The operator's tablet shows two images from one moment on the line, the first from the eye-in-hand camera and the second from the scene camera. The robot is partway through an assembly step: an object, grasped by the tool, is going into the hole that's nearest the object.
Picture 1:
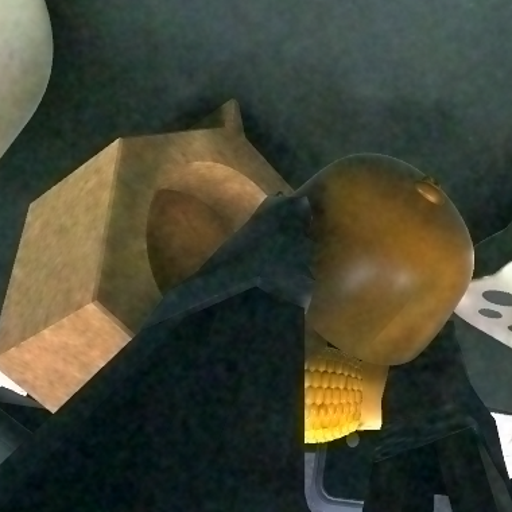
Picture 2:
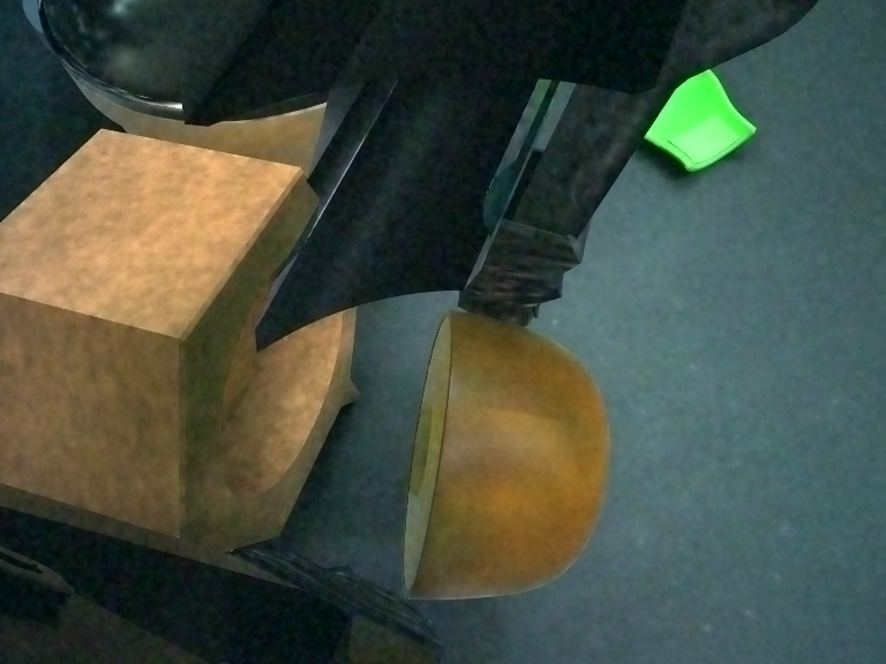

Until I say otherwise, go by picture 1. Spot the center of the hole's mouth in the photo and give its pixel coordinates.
(232, 248)
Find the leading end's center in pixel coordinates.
(347, 277)
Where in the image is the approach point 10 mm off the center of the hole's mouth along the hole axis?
(258, 233)
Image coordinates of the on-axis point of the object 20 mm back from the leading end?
(404, 220)
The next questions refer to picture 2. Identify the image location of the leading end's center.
(417, 447)
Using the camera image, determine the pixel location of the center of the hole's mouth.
(290, 373)
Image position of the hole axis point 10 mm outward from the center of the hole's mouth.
(337, 385)
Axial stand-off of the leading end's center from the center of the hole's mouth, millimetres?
32.0 mm
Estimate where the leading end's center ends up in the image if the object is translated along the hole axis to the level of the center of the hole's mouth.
(239, 398)
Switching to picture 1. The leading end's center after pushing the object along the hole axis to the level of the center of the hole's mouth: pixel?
(251, 322)
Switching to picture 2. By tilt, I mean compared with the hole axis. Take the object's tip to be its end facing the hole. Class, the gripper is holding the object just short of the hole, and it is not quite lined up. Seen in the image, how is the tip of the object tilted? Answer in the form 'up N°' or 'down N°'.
down 6.2°
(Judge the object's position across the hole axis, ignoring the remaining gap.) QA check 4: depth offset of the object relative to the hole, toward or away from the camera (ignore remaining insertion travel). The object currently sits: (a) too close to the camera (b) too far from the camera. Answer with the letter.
a
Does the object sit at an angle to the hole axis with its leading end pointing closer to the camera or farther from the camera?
Closer
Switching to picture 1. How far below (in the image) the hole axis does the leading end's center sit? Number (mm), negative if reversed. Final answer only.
18.8
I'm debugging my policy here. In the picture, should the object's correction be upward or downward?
Upward
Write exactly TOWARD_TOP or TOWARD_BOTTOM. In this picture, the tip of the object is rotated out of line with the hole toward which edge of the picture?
TOWARD_BOTTOM
